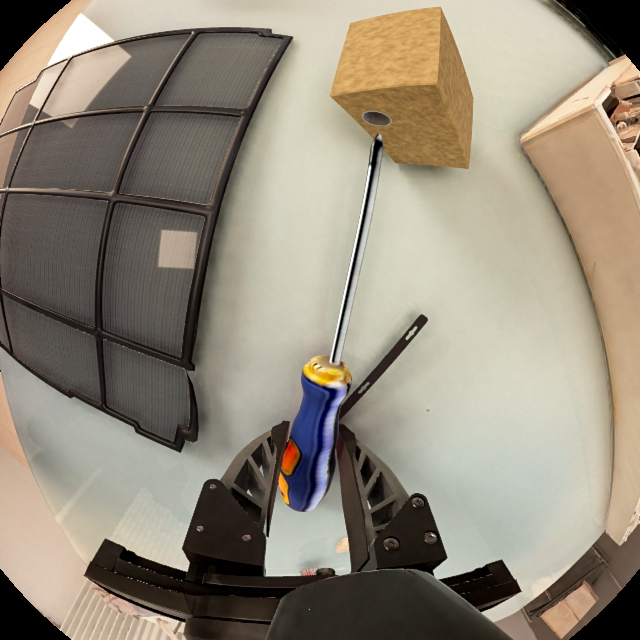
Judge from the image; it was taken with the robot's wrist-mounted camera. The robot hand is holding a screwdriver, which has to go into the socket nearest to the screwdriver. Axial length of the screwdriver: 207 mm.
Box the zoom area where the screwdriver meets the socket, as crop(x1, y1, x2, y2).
crop(320, 90, 420, 190)
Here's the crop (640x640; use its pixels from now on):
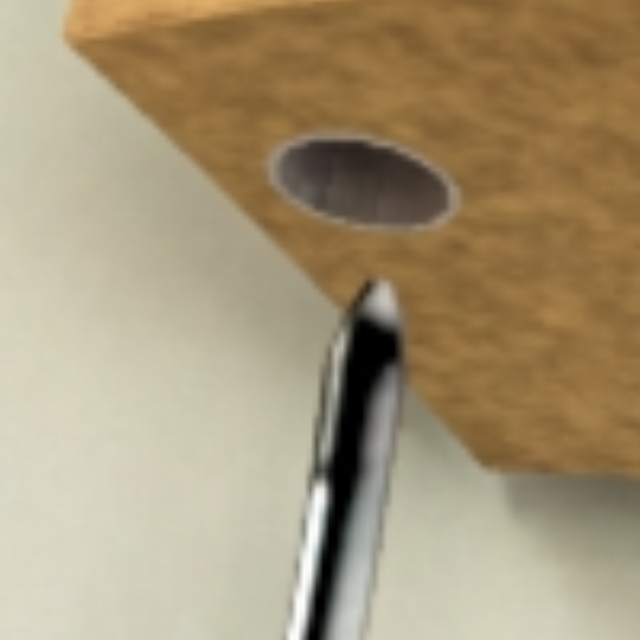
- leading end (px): (380, 282)
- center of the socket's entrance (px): (363, 184)
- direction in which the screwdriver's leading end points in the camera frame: [0.17, -0.93, -0.33]
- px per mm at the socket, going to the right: 16.4
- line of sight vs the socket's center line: 58.6°
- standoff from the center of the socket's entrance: 7 mm
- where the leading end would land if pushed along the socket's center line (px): (397, 188)
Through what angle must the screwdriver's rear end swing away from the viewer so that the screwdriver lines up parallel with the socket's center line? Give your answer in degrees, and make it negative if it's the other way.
-8.2
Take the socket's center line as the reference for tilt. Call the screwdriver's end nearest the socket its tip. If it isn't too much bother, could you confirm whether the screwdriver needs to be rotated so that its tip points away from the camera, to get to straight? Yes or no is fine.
Yes
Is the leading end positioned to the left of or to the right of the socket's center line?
right
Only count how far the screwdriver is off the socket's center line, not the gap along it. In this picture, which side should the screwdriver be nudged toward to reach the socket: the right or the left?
It should be nudged toward the left.
